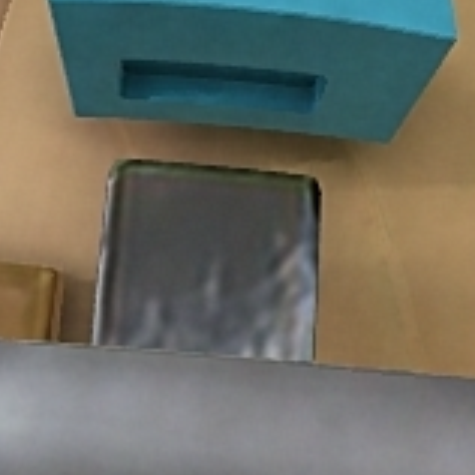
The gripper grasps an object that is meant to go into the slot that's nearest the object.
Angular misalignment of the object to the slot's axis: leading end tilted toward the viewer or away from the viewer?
toward

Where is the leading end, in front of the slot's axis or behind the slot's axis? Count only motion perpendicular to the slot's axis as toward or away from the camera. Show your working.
Leading end at (214, 175), slot at (220, 86)
Gap along the axis ≈ 32.9 mm
Pushed straight in, it lands at (219, 79)
Its miss has a component of 6.7 px toward the viewer
Scale that way ≈ 1.73 px/mm
Offset = 6.7 / 1.73 = 3.9 mm
Final answer: in front
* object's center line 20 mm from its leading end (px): (209, 241)
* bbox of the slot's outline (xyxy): [114, 58, 329, 114]
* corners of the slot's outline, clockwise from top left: (114, 58), (329, 76), (313, 114), (119, 99)
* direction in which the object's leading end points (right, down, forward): [0.08, -0.99, 0.07]
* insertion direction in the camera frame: [0.07, -0.99, 0.13]
